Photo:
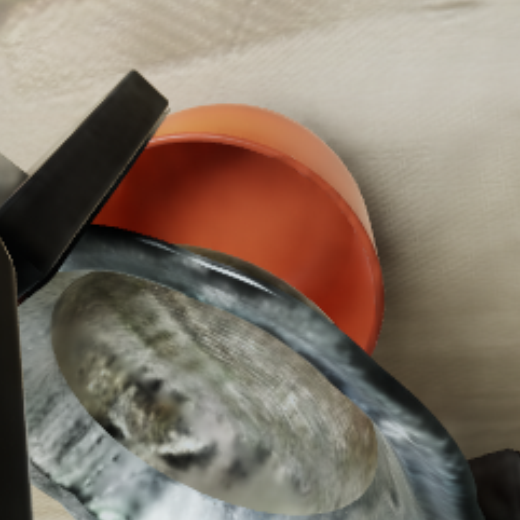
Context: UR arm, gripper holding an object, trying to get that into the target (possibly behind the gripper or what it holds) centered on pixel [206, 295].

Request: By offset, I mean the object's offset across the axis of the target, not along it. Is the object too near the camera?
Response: Yes

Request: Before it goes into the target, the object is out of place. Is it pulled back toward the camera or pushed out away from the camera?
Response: Pulled back

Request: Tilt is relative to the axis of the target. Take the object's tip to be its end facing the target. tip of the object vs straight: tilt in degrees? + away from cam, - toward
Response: -15°

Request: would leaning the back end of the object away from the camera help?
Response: no

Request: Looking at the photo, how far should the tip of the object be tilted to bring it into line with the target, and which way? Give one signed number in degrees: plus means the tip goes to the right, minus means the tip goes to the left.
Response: -8°

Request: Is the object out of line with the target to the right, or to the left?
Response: right
